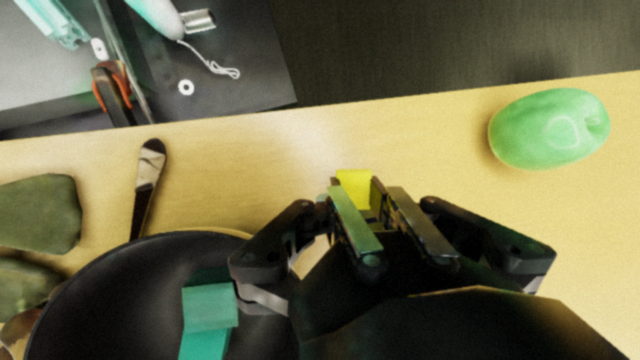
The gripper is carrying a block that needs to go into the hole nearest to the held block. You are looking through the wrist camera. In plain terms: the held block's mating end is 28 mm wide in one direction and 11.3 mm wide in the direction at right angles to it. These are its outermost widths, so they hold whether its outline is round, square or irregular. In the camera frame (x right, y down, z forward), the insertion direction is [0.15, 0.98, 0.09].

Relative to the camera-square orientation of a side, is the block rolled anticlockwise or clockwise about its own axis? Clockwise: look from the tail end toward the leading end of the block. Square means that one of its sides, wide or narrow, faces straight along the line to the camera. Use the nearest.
anticlockwise
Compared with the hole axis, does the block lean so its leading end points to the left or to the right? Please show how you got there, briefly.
Leading end at (352, 207)
30 mm back along its center line: (353, 172)
If it were straight, that would be at (347, 172)
The difference has a component of 5.6 px to the right
At about 1.22 px/mm, that's 5.6 / 1.22 = 4.6 mm
Its tail end leans asin(4.6 / 30) = 9° that way, so its leading end points to the left
So: left
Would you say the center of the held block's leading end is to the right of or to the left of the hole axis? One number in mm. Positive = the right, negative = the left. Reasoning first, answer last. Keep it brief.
Leading end at (352, 207), hole at (373, 220)
Gap along the axis ≈ 13.5 mm
Pushed straight in, it lands at (354, 223)
Its miss has a component of 19.3 px to the left
Scale that way ≈ 1.19 px/mm
Offset = 19.3 / 1.19 = 16.2 mm
So: -16.2
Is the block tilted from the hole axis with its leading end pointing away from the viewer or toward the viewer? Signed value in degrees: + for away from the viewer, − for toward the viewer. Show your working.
If it were straight, the block would be seen about 76° from end-on
It's seen about 71° from end-on
Its tail end leans 76 - 71 = 5° toward the viewer, so its leading end points away from the viewer
So: +5
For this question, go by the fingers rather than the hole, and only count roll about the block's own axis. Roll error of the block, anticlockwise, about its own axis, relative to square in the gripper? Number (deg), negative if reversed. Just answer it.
-5
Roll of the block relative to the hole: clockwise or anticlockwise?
clockwise
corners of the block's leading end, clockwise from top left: (336, 205), (367, 205), (370, 210), (336, 209)
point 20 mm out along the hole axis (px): (370, 197)
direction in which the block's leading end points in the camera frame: [0.01, 0.98, 0.20]
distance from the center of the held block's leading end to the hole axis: 16.6 mm
